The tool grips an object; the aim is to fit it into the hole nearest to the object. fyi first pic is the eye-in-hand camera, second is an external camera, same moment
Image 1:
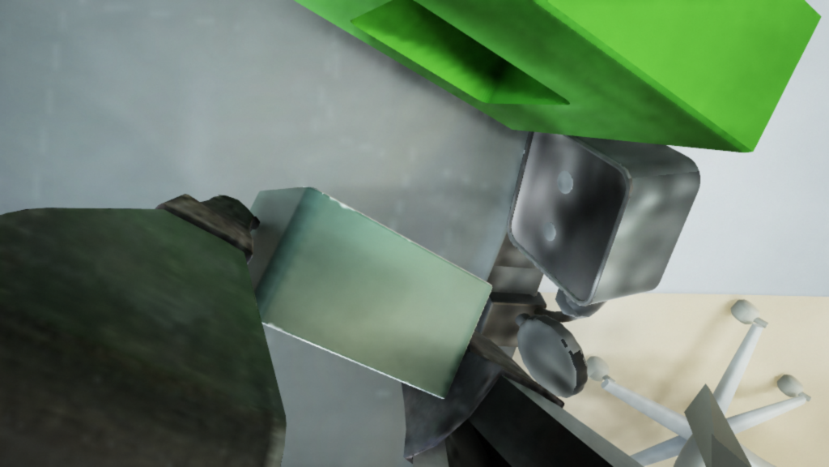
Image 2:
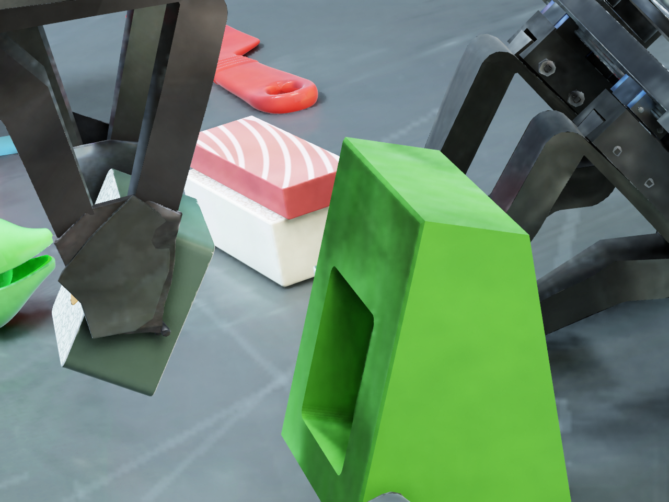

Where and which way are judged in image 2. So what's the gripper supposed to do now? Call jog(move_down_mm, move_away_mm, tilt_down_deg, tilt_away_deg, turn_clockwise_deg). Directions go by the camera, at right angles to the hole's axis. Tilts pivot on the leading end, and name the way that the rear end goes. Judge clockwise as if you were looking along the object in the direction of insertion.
jog(11.8, -0.5, 12, 0, -2)
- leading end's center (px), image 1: [369, 234]
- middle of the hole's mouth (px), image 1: [452, 60]
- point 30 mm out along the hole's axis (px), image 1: [389, 192]
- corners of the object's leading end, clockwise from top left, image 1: [257, 189], [312, 183], [499, 287], [405, 266]
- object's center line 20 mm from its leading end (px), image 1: [322, 333]
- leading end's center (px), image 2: [175, 296]
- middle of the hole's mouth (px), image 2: [336, 368]
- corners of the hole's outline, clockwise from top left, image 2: [332, 263], [375, 317], [340, 479], [300, 415]
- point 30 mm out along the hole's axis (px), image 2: [207, 353]
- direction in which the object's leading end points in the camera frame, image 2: [0.91, 0.33, 0.27]
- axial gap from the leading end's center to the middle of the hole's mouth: 39 mm
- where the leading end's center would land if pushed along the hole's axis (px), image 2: [341, 316]
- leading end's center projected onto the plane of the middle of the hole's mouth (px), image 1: [459, 45]

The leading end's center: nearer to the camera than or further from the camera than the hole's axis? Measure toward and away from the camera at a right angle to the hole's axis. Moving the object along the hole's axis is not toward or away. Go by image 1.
nearer
